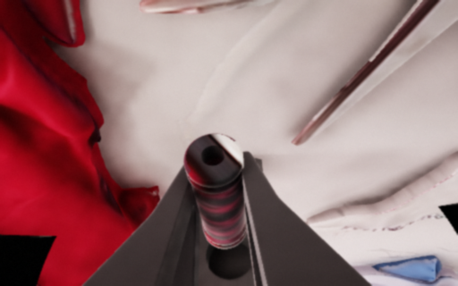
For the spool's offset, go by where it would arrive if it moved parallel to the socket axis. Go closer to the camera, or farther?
Closer.
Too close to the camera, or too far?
Too far.
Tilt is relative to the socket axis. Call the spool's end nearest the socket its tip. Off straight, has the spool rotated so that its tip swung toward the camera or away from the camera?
Away from the camera
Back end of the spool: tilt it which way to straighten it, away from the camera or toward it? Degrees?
Away from the camera, 2°
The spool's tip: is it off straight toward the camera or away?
Away, by 2°.
